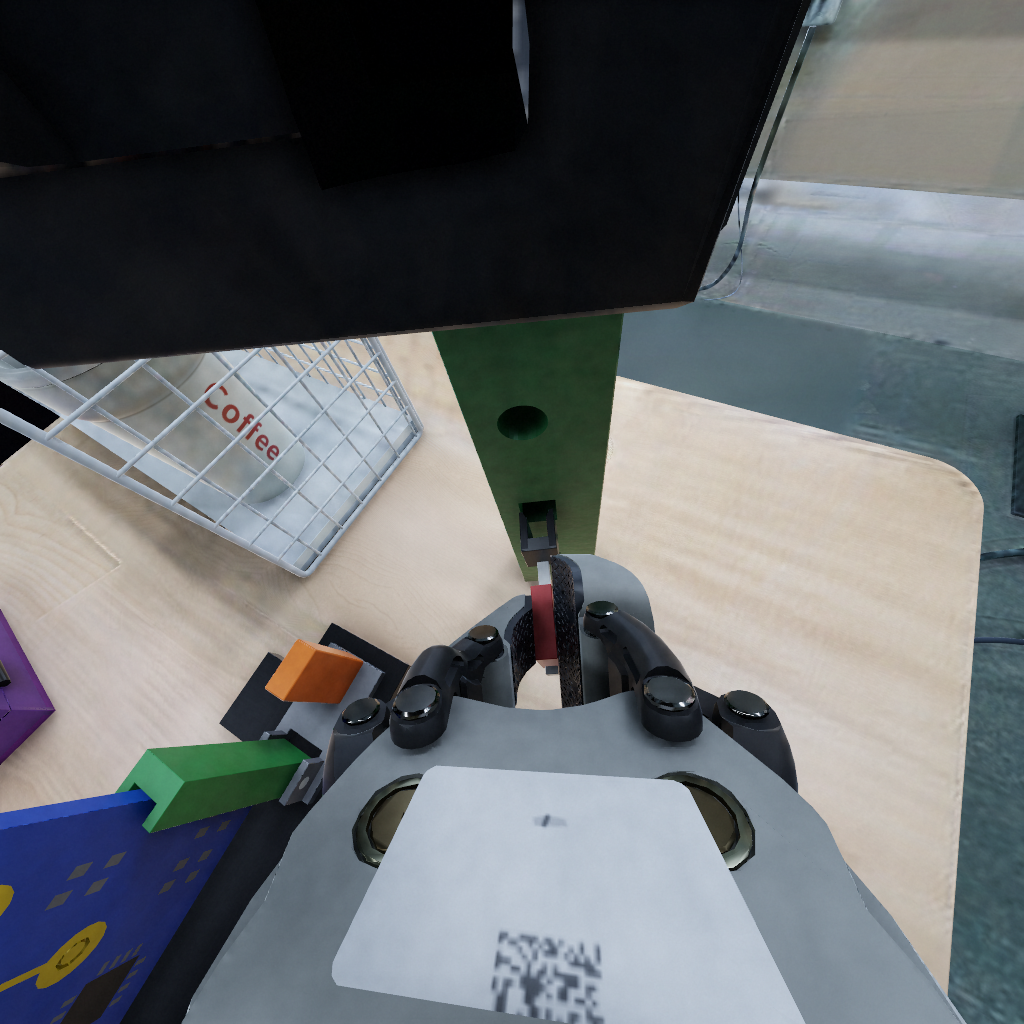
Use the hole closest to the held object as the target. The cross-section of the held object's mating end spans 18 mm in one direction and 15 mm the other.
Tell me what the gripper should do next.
Twist the held object 3° clockwise, as seen from its tail end. Shift the held object 3.6 mm closer to the camera. Then slide it straight in.
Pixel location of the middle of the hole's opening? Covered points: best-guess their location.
[538, 511]
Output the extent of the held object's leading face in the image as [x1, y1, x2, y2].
[518, 507, 556, 530]
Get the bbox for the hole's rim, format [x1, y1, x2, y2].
[517, 499, 557, 523]
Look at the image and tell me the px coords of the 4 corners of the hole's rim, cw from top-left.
[517, 503], [555, 499], [557, 519], [523, 523]
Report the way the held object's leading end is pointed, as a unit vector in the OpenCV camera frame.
[-0.04, -0.87, 0.49]
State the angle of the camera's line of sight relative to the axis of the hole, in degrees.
62°
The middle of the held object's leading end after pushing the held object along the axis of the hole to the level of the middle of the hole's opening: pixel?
[538, 515]
